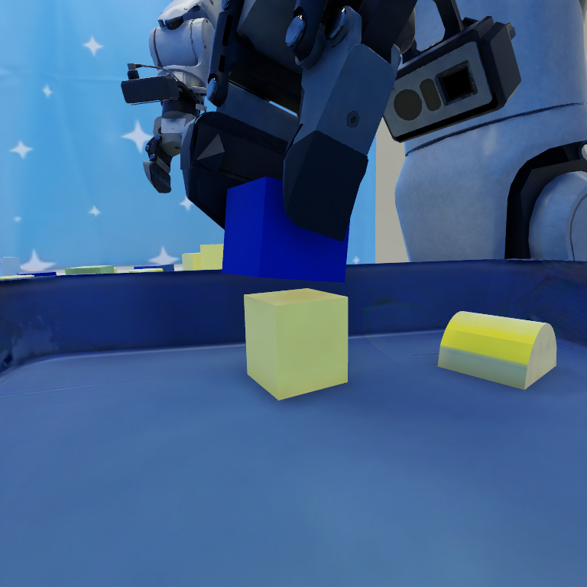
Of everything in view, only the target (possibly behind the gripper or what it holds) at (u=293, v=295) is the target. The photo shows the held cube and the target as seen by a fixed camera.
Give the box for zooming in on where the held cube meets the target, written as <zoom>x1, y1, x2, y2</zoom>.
<zoom>160, 150, 400, 390</zoom>
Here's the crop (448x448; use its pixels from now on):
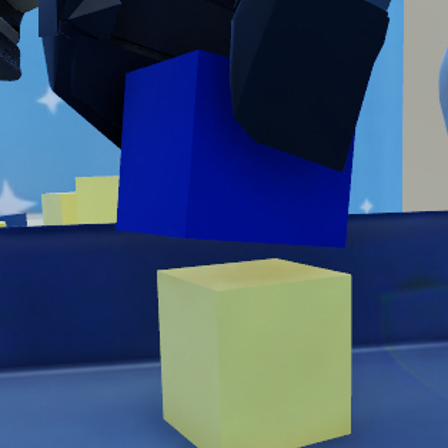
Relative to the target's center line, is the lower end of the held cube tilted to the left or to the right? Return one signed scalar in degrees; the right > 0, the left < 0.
-6
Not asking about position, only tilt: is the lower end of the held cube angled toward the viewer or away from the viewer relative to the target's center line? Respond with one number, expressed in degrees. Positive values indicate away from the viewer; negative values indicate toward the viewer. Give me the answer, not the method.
-5
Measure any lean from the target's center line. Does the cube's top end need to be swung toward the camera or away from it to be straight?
The top end needs to be swung toward the camera.
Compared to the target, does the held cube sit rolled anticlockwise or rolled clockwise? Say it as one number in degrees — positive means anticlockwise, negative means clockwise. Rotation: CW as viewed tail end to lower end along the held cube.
6
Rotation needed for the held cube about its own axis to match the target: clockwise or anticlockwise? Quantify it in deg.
Clockwise, 6°
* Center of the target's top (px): (250, 272)
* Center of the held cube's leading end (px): (229, 238)
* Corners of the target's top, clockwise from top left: (155, 270), (275, 258), (352, 273), (215, 290)
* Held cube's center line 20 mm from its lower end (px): (237, 134)
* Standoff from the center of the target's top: 7 mm
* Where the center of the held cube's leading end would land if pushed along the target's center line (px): (230, 272)
